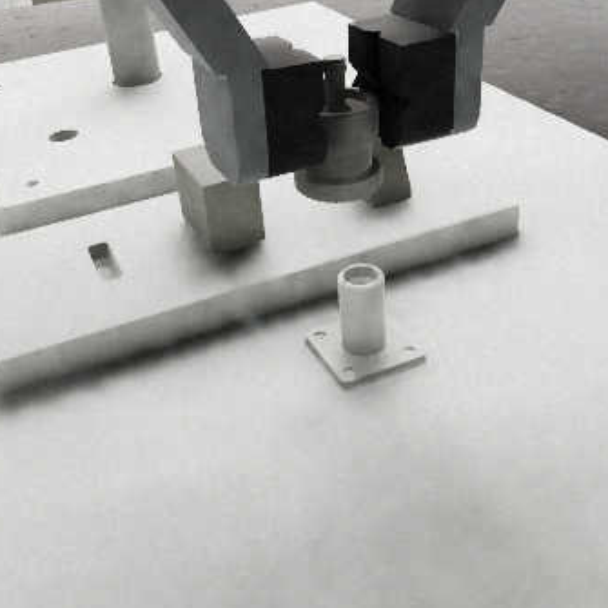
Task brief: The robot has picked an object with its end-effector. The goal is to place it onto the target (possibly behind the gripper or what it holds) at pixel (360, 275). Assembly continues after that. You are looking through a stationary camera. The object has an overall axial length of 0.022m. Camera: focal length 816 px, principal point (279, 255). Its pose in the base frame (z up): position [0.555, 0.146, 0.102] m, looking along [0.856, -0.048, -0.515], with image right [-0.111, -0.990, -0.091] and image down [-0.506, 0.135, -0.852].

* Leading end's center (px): (338, 183)
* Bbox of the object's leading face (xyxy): [294, 165, 382, 204]
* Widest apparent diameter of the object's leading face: 87 px
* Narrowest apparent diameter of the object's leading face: 39 px
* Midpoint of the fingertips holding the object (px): (341, 153)
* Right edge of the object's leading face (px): (382, 182)
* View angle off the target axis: 57°
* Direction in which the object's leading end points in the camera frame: [0.07, 0.85, 0.52]
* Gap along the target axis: 17.8 mm
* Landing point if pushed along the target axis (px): (343, 272)

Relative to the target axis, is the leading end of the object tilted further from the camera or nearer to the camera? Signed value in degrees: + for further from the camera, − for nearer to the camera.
0

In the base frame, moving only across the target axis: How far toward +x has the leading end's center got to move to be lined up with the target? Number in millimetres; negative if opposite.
-1.8

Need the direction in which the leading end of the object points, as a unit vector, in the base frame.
[0.01, 0.02, -1.00]

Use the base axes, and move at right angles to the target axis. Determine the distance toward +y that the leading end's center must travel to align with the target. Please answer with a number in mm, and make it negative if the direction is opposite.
-2.8

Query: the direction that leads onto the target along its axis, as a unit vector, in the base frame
[0.00, 0.00, -1.00]

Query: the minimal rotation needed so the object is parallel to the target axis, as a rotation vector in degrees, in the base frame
[-1, 0, 0]

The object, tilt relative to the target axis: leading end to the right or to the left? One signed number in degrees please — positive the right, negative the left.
-1
